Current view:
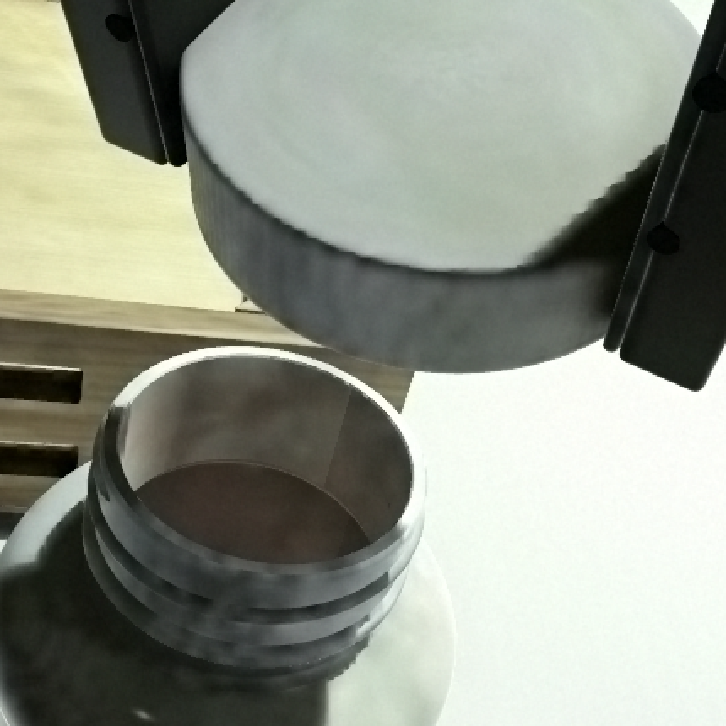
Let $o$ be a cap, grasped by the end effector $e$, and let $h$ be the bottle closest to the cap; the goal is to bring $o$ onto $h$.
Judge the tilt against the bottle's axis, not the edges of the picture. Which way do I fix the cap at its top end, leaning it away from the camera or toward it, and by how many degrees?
Away from the camera, 18°
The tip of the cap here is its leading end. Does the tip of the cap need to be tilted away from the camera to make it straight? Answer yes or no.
no
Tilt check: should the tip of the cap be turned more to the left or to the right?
left
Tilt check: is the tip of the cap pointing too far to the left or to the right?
right
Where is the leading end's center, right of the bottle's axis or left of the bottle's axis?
right
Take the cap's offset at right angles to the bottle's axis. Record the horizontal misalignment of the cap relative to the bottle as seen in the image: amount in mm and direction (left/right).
8.4 mm right
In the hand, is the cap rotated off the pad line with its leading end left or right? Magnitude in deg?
0°
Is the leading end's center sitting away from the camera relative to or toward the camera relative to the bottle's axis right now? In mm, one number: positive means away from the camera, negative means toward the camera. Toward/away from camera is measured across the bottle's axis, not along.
-2.7
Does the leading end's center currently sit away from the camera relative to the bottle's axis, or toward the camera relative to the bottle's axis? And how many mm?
2.7 mm toward
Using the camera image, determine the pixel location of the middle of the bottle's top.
(270,447)
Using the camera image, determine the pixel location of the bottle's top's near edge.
(230,571)
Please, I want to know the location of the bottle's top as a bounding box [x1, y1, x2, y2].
[100, 345, 428, 577]
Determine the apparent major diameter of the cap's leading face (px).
496
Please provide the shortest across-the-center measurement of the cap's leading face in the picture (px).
352
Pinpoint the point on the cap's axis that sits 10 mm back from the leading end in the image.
(452,74)
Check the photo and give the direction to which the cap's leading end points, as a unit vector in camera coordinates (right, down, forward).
[-0.04, 0.56, 0.83]
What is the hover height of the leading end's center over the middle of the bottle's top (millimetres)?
36.5
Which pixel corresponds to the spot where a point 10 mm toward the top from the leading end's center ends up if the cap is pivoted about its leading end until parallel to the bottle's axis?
(477,57)
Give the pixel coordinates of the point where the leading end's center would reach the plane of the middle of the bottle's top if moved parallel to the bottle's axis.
(344,486)
